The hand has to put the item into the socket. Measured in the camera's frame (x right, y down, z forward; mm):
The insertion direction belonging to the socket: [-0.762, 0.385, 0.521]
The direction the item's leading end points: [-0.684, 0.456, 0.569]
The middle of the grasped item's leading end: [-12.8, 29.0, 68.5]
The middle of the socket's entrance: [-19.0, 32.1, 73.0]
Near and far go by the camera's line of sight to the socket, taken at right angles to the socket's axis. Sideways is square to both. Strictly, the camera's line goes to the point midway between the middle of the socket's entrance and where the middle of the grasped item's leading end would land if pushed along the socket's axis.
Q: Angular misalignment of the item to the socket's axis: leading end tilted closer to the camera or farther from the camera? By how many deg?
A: farther, 5°

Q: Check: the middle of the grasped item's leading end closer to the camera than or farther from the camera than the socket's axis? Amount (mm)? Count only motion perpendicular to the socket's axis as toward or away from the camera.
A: closer, 0.2 mm

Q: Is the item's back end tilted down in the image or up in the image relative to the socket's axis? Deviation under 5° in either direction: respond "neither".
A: neither
